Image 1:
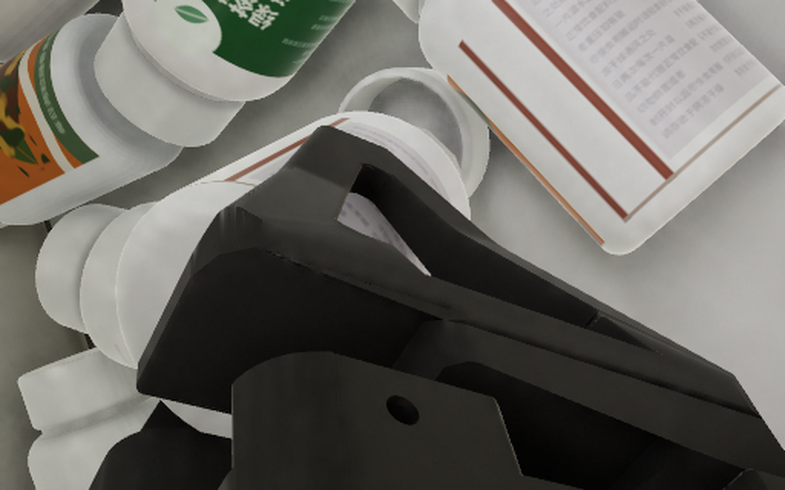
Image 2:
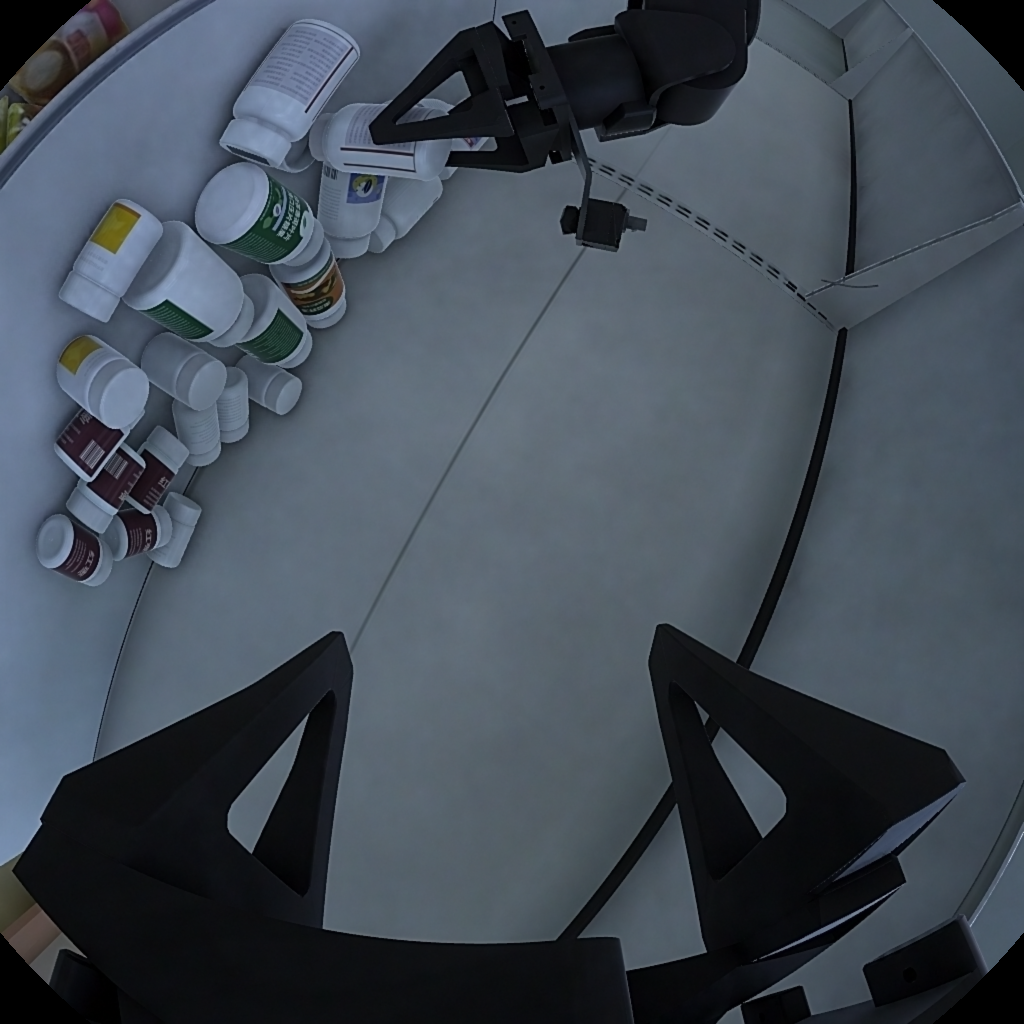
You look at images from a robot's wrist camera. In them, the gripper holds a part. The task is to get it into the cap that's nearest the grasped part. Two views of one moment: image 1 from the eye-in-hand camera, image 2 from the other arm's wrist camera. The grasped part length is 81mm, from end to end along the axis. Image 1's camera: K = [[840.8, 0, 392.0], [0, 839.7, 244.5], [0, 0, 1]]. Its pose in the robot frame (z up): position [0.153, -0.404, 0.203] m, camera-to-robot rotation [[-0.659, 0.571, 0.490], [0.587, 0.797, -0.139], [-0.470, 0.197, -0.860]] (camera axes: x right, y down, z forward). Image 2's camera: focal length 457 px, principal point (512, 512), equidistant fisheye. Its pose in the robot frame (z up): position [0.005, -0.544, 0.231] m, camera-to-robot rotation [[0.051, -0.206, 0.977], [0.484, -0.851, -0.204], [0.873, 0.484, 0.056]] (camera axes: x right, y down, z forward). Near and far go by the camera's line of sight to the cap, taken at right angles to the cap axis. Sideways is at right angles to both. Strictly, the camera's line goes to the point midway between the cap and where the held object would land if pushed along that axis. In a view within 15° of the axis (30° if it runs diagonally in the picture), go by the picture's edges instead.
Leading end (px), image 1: (398, 190)
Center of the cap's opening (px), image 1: (396, 148)
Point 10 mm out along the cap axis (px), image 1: (377, 152)
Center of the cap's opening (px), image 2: (303, 145)
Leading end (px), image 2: (324, 136)
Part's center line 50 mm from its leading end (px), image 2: (392, 140)
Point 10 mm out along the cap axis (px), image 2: (315, 148)
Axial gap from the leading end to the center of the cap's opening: 9.3 mm
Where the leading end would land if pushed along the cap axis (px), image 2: (313, 134)
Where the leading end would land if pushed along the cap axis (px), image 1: (415, 185)

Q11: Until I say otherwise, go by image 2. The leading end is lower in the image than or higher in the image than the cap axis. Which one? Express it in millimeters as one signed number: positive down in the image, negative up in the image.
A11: -8.8

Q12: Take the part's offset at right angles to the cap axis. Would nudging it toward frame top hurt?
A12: Yes

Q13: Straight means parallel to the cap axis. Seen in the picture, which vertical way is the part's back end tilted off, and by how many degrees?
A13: Up, 11°

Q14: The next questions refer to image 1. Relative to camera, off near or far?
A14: Near
